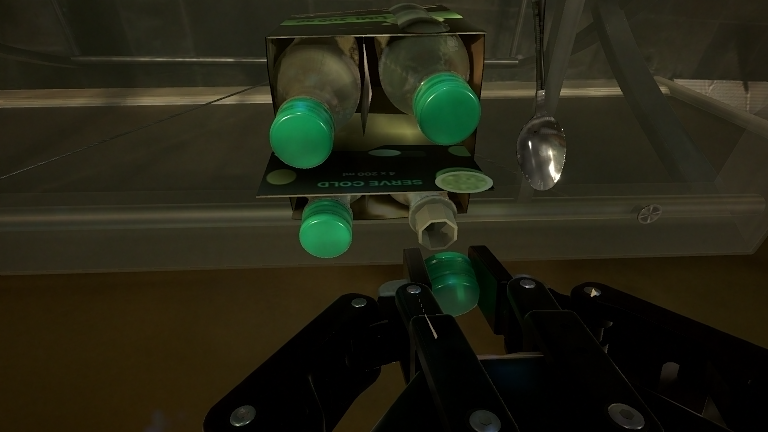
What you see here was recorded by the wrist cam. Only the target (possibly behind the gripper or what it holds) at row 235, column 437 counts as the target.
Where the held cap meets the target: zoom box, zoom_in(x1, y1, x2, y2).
zoom_in(380, 190, 510, 320)
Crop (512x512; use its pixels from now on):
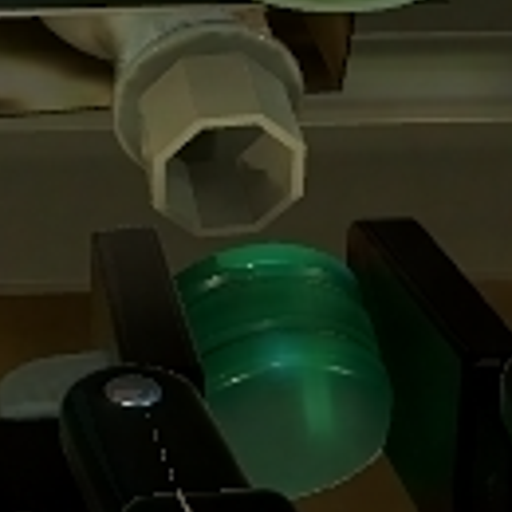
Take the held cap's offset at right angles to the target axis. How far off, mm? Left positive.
1.6 mm
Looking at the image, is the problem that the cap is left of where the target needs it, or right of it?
It's left of it.
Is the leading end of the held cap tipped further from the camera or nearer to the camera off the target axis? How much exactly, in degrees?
7 degrees nearer
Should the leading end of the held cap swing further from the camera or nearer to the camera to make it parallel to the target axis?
Further
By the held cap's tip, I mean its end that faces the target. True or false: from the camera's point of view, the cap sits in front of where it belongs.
False
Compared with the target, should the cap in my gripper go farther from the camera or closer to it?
It should go closer to the camera.
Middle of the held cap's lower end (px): (251, 315)
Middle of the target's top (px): (228, 178)
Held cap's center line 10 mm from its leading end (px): (268, 386)
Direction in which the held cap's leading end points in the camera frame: [-0.06, -0.67, 0.74]
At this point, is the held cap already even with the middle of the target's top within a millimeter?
No
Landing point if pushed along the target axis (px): (218, 192)
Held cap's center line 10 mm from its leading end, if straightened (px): (269, 379)
